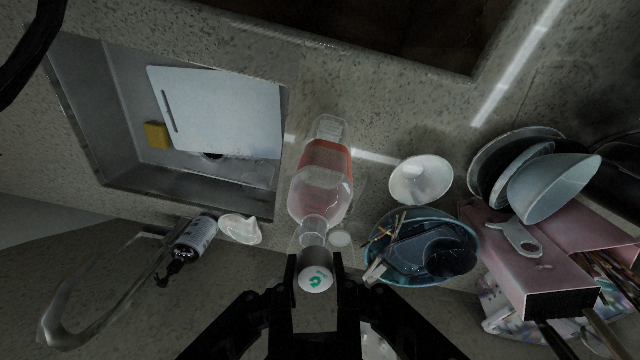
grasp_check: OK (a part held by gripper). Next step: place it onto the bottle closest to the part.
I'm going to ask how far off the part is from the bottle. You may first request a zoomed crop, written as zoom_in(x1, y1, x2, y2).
zoom_in(280, 220, 380, 320)
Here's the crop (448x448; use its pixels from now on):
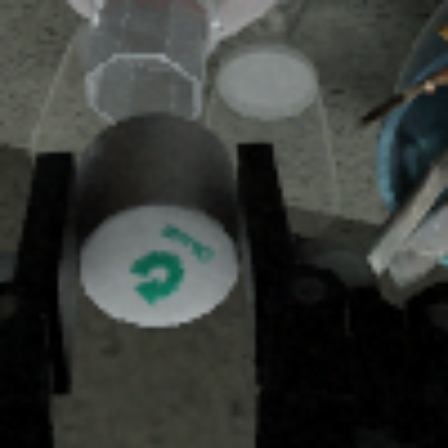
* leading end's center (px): [155, 178]
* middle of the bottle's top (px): [143, 94]
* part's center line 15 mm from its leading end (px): [156, 233]
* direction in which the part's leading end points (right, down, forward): [-0.03, -0.34, 0.94]
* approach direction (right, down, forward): [0.09, -0.55, 0.83]
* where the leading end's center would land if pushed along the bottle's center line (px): [166, 94]

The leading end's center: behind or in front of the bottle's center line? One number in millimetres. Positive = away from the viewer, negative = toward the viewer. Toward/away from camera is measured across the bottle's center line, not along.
-1.2

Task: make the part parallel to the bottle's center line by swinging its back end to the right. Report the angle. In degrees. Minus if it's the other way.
-6

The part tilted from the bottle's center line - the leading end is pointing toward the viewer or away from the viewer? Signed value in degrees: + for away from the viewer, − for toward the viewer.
14

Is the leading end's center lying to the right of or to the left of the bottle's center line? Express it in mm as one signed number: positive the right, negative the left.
5.1

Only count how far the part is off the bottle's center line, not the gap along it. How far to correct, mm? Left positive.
5.1 mm
